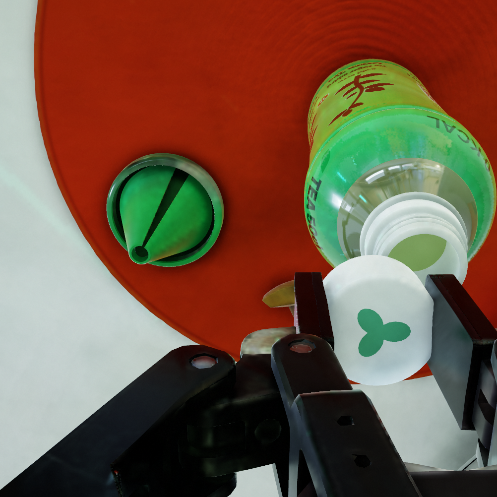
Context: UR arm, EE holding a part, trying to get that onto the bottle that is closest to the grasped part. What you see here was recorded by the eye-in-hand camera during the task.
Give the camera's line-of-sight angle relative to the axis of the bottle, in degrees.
26°
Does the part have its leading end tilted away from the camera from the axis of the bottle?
Yes
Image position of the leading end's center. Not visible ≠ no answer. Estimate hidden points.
[369, 307]
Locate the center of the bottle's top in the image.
[422, 268]
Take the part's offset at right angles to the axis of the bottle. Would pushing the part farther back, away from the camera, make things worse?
Yes
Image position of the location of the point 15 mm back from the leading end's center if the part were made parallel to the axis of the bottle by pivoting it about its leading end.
[374, 336]
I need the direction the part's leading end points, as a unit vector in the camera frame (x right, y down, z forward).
[-0.01, -0.27, 0.96]
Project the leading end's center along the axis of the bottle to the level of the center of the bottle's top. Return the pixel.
[365, 285]
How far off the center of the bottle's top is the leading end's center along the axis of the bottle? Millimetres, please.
13.4 mm
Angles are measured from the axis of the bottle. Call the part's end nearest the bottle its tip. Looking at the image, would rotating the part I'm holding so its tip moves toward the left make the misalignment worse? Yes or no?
Yes
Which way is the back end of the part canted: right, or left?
It's canted right.
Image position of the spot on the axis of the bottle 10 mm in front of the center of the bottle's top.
[427, 284]
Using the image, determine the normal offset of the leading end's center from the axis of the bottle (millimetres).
16.6 mm
